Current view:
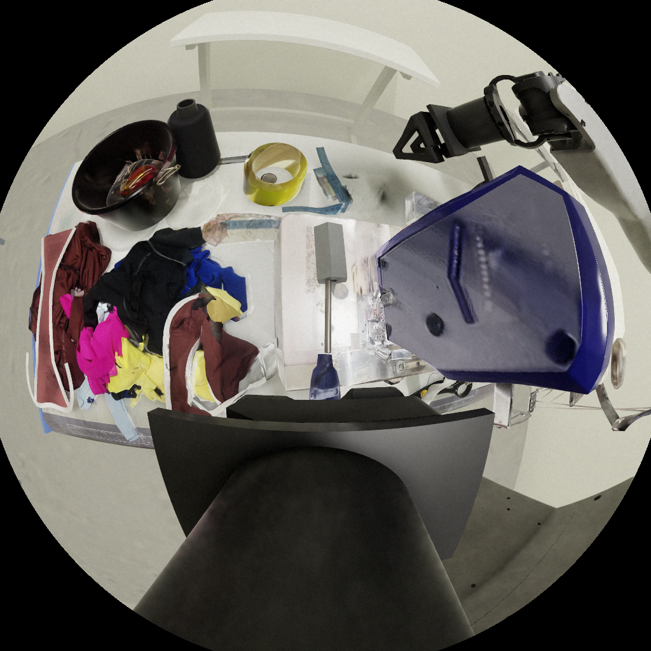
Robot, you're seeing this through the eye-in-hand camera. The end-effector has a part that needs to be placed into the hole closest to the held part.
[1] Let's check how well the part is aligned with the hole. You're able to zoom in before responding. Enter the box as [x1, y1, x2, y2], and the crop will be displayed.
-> [270, 250, 370, 350]
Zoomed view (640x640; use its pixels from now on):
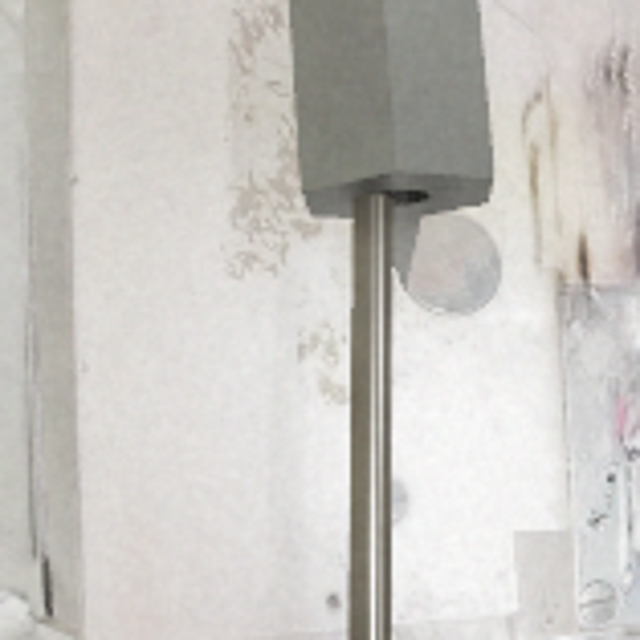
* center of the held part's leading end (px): [373, 198]
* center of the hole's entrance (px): [398, 198]
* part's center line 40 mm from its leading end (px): [374, 547]
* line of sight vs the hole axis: 76 degrees
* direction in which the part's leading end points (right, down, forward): [0.00, -0.99, 0.15]
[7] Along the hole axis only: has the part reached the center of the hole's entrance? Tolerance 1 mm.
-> yes
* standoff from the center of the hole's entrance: 0.5 mm
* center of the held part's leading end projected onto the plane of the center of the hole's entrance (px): [372, 194]
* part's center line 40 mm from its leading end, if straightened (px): [398, 548]
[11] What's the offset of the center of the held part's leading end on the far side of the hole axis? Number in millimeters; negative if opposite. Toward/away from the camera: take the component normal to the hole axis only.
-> -2.9
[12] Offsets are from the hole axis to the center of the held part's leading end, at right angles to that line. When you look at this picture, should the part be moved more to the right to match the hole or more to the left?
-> right
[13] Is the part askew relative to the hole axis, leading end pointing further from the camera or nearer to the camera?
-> further
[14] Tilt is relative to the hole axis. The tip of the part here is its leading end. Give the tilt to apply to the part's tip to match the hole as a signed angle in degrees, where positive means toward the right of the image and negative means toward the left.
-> -4°
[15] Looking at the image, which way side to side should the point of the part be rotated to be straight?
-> Left
